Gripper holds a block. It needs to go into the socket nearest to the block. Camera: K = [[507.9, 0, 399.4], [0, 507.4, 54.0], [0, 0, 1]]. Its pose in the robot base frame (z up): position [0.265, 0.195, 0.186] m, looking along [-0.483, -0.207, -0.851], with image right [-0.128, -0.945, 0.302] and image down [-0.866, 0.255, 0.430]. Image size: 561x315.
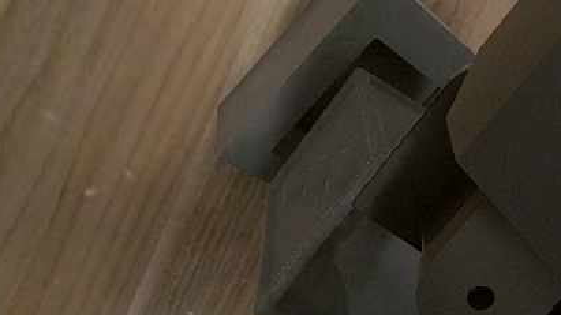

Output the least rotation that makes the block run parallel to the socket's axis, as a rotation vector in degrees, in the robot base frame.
[6, -7, 0]
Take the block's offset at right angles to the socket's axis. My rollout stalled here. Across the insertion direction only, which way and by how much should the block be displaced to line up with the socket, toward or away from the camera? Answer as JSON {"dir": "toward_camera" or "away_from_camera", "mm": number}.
{"dir": "toward_camera", "mm": 1.9}
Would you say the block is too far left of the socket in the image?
Yes
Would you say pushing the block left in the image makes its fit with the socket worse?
Yes
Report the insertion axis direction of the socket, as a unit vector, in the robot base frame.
[0.00, 0.00, -1.00]
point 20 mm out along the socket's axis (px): (393, 165)
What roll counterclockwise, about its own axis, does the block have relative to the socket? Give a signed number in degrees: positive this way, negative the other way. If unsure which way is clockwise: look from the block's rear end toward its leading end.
6
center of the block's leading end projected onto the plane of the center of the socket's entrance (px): (366, 142)
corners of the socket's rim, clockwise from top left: (375, 36), (474, 115), (379, 212), (269, 152)
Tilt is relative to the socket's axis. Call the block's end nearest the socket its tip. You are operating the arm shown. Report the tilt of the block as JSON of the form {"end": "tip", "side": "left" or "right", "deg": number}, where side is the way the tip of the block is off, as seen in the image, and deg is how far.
{"end": "tip", "side": "right", "deg": 5}
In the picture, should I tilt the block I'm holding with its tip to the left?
Yes
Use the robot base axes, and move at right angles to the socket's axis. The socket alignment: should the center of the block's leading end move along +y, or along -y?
-y
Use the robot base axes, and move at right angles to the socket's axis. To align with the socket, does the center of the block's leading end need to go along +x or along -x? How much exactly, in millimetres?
2.9 mm +x
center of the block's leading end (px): (375, 164)
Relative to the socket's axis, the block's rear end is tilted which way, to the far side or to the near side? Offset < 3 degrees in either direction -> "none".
near side
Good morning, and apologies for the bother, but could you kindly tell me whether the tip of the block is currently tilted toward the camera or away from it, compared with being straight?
Away
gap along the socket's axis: 13.4 mm
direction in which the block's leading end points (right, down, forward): [-0.18, -0.35, 0.92]
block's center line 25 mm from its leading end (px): (386, 208)
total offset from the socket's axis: 5.8 mm
